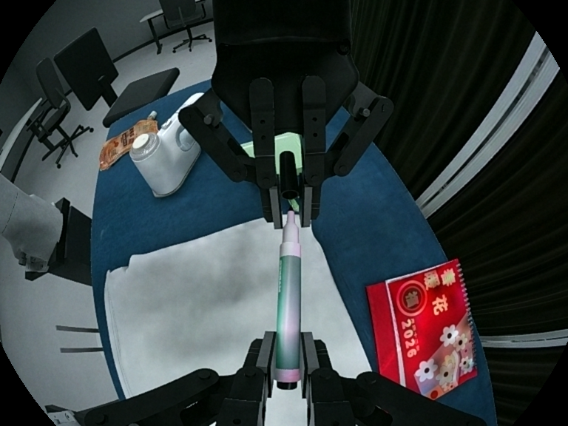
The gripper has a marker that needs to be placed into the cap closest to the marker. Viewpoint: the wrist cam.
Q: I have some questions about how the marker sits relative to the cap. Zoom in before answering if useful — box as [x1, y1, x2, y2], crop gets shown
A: [240, 160, 340, 260]
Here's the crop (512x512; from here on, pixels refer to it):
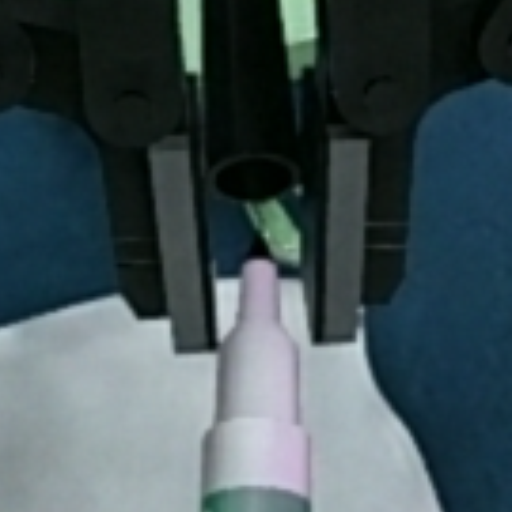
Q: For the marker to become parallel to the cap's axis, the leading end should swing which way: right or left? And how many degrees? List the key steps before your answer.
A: Leading end at (259,236)
30 mm back along its center line: (257,413)
If it were straight, that would be at (273,422)
The difference has a component of 15.1 px left
At about 7.15 px/mm, that's 15.1 / 7.15 = 2.1 mm
Its back end leans asin(2.1 / 30) = 4° that way, so its leading end points right
Final answer: Left, 4 deg
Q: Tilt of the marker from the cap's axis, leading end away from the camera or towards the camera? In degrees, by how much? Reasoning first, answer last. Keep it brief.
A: Leading end at (259,236)
30 mm back along its center line: (257,413)
If it were straight, that would be at (273,422)
The difference has a component of 8.1 px towards the camera
At about 2.3 px/mm, that's 8.1 / 2.3 = 3.5 mm
Its back end leans asin(3.5 / 30) = 7° that way, so its leading end points away from the camera
Final answer: Away, 7 deg
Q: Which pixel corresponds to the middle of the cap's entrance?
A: (253,179)
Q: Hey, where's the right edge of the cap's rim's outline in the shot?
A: (292,177)
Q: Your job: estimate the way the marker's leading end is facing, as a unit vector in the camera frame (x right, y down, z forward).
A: [0.03, -0.84, 0.55]
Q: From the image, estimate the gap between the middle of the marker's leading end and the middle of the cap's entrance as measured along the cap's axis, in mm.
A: 10.5 mm
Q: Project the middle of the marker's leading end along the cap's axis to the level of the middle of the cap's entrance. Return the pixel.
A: (255,178)
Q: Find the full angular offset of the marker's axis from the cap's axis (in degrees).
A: 8 deg
